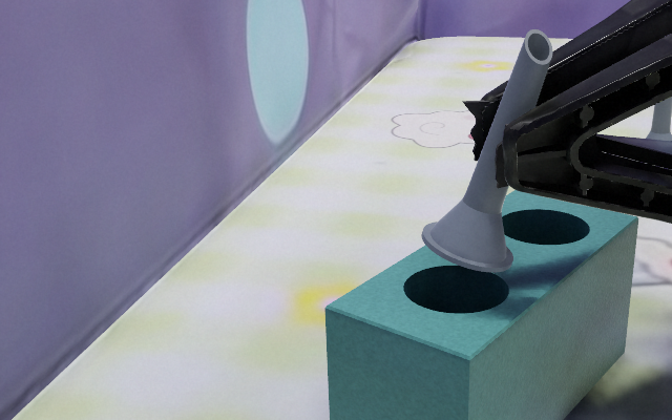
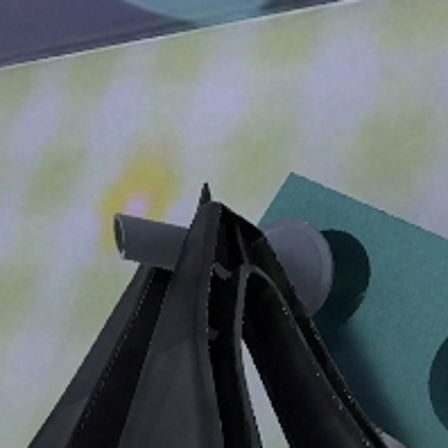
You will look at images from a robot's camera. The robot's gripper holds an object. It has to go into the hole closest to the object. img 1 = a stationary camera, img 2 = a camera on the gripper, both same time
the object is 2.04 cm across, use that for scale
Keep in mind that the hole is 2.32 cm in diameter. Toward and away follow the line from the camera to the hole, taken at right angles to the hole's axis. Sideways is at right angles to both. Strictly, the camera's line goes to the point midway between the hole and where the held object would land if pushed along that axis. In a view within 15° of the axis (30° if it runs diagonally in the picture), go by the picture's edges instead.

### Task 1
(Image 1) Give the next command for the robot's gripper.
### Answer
Tilt the object's back end 17° left, pivoting on its leading end. Shift the object 2.1 mm left. Then slide it straight in.
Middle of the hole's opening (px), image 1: (455, 288)
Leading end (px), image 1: (466, 248)
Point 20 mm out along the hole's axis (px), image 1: (457, 204)
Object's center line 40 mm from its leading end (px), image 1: (529, 73)
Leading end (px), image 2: (286, 272)
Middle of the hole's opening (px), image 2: (317, 282)
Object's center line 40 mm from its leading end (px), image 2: (145, 241)
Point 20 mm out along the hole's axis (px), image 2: (263, 240)
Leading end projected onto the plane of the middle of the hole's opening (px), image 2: (313, 292)
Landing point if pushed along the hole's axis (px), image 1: (465, 290)

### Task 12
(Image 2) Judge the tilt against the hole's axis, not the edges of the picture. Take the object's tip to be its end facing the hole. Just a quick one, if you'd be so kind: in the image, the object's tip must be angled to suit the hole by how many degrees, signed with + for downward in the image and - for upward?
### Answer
+13°

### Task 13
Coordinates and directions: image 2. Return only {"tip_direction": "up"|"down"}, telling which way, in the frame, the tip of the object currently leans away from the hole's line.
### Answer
{"tip_direction": "up"}
